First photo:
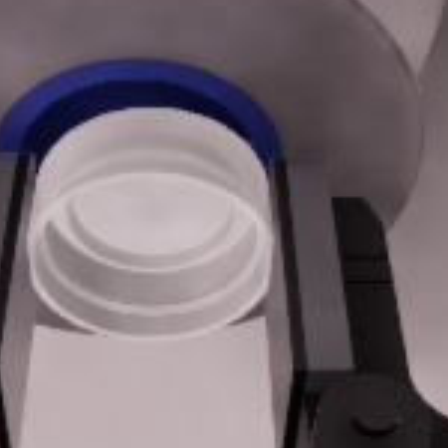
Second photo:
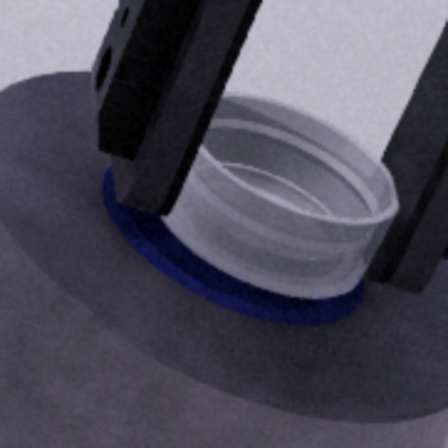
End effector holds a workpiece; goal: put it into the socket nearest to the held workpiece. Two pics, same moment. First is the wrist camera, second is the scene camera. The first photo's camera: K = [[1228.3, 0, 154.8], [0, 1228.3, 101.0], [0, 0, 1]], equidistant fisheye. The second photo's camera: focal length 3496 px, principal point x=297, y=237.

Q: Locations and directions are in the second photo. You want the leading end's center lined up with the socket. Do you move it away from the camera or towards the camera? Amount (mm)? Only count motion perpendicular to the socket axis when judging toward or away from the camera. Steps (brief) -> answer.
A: The second photo: leading end at x=256, y=234, socket at x=234, y=235
The first photo: leading end at x=152, y=192, socket at x=135, y=168
Let g be the gap along the axis, d the offset away from the second photo's camera, and s the offset to the right in the second photo
s ≈ 2.7 mm
In the second photo it looks 1.5 mm out along the axis: 0.88 g + 0.47 d = 1.5
In the first photo it looks 3.2 mm out along the axis: 0.72 g - 0.66 d + 0.21 s = 3.2
Solving: g = 2.4 mm, d = -1.3 mm
So: 1.3 mm away
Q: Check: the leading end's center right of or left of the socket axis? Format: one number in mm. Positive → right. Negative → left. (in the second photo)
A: 2.7
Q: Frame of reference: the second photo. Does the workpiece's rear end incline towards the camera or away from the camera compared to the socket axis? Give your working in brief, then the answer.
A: Leading end at x=256, y=234
10 mm back along its center line: x=284, y=174
If it were straight, that would be at x=286, y=176
The difference has a component of 1.3 px away from the camera
At about 3.28 px/mm, that's 1.3 / 3.28 = 0.4 mm
Its rear end leans asin(0.4 / 10) = 2° that way, so its leading end points towards the camera
So: Away
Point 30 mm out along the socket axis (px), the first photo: x=135, y=350
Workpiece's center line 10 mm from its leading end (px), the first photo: x=151, y=246
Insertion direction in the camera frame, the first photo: [-0.01, -0.68, 0.73]
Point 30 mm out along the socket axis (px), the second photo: x=323, y=60
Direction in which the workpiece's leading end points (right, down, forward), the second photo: [-0.39, 0.82, 0.43]
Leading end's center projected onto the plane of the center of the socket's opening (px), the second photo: x=249, y=248
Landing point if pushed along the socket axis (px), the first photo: x=151, y=179
